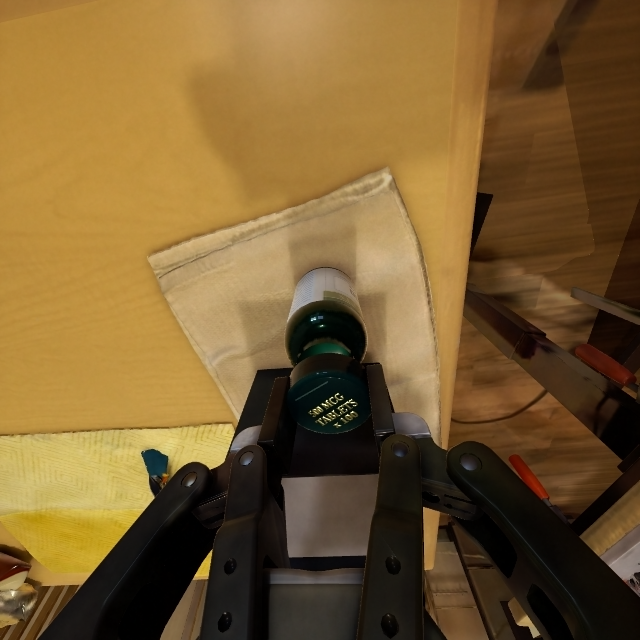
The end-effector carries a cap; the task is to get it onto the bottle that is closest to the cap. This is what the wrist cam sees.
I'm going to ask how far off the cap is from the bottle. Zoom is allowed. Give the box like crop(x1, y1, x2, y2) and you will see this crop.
crop(280, 330, 390, 440)
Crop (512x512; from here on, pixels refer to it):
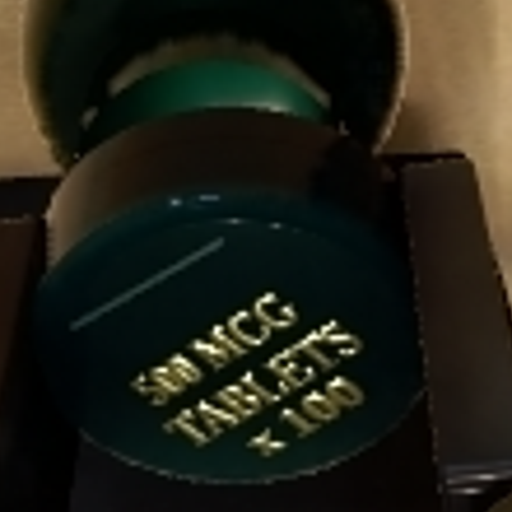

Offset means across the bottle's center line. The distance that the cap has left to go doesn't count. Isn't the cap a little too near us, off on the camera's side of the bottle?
No

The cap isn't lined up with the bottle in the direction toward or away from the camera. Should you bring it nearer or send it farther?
Nearer

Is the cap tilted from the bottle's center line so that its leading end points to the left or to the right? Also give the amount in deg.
0.4° right

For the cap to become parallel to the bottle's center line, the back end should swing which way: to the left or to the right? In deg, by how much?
0.4° right

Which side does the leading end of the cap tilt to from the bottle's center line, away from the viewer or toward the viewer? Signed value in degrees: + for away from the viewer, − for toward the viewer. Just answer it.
-4.0

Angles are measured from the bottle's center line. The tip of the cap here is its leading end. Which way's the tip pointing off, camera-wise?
Toward the camera.

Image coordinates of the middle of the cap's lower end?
[230, 252]

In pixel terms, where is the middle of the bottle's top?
[213, 179]

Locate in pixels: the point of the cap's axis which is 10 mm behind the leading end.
[231, 325]

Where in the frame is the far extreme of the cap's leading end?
[232, 381]

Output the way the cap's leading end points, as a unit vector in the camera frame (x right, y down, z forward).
[0.02, -0.51, 0.86]

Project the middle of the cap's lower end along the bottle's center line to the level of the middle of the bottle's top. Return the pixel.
[229, 205]

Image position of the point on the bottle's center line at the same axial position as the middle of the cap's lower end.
[213, 226]
